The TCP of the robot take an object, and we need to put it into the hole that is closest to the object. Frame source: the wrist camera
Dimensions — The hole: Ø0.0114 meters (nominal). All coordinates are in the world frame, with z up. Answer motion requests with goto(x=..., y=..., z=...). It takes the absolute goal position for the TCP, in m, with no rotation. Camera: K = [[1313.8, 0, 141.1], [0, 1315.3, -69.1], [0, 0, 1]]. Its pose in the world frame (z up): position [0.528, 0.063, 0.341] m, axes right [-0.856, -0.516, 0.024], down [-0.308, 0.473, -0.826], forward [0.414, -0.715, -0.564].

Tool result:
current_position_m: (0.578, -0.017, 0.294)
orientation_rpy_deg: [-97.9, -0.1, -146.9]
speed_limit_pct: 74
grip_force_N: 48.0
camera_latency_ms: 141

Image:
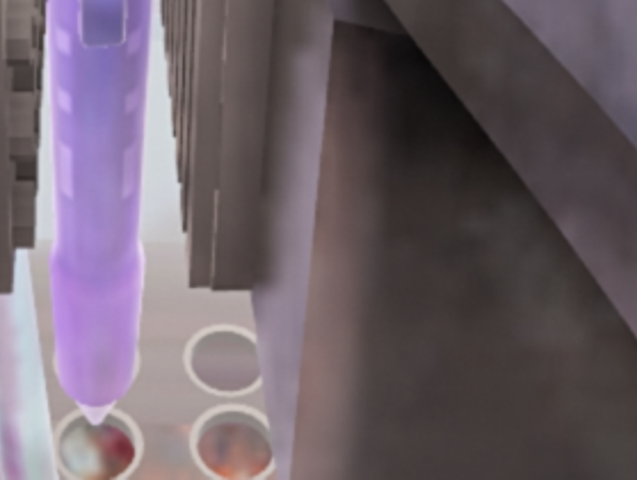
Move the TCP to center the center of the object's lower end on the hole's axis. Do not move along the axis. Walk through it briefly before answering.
Now at (0.578, -0.017, 0.294)
Move by (0.001, -0.003, 0.000)
x: 0.578 + 0.001 = 0.579
y: -0.017 - 0.003 = -0.020
z: 0.294 + 0.000 = 0.294
=> goto(x=0.579, y=-0.020, z=0.294)
